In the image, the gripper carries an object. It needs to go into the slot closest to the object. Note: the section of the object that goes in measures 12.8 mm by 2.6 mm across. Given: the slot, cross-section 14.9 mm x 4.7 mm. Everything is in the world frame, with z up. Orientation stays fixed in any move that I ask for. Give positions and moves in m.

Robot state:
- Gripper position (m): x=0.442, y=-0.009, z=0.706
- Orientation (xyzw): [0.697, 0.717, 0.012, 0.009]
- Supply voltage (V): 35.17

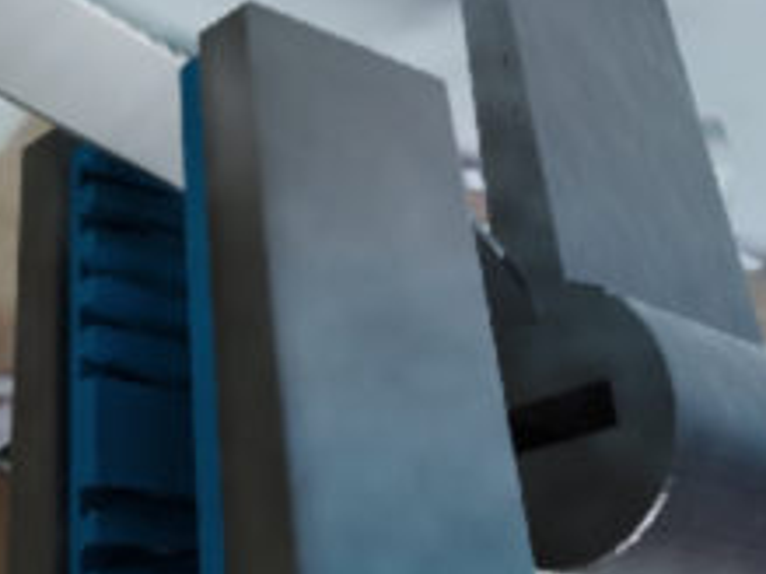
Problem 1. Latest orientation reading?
[0.697, 0.717, 0.012, 0.009]
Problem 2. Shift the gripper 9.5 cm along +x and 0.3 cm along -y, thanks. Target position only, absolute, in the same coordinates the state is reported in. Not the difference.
x=0.537, y=-0.012, z=0.706
